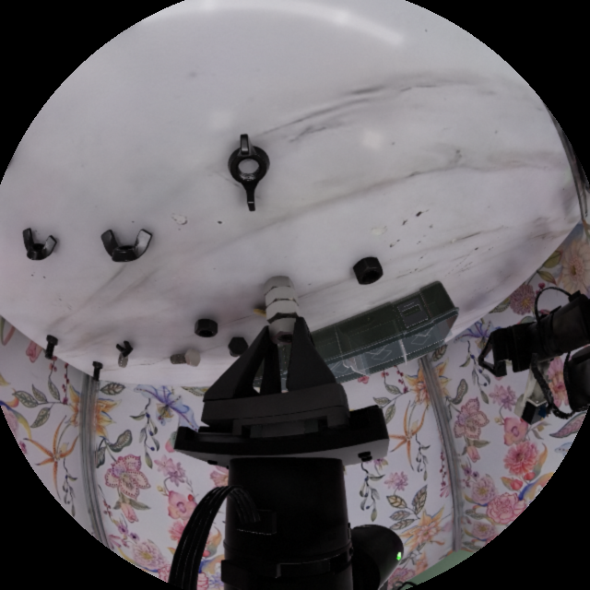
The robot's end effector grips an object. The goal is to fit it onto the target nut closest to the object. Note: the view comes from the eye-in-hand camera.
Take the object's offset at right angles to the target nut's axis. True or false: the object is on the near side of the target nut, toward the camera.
False
